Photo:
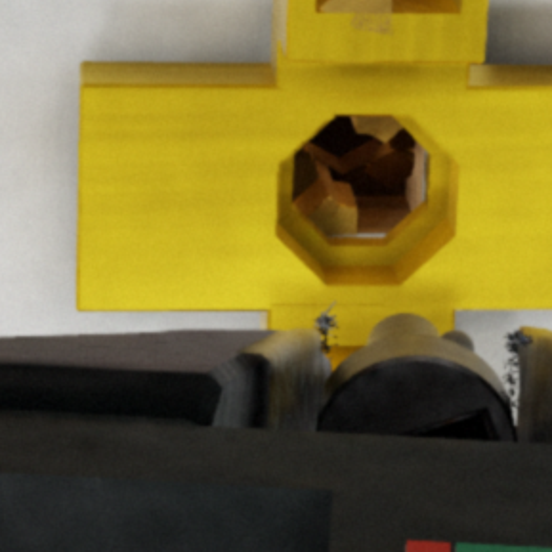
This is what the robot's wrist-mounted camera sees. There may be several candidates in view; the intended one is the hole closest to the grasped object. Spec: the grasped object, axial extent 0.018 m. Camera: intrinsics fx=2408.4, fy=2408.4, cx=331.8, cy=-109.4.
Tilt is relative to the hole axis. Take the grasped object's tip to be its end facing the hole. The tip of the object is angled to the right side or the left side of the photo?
It is angled to the right side.

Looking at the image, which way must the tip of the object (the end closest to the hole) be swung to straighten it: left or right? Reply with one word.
left

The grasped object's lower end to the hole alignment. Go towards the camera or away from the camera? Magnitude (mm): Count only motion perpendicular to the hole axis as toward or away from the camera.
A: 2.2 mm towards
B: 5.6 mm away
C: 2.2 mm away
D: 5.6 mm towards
D

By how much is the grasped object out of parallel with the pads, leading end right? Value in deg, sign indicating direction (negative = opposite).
-3

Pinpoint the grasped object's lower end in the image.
(403, 340)

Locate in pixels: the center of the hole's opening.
(367, 200)

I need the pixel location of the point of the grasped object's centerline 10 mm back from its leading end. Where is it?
(409, 398)

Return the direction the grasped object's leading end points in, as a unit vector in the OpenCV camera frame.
[-0.02, -0.25, 0.97]

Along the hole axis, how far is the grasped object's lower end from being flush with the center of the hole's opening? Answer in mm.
15.7 mm

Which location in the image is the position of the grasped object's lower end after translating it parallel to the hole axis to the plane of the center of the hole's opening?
(377, 262)

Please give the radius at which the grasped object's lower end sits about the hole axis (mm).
5.7
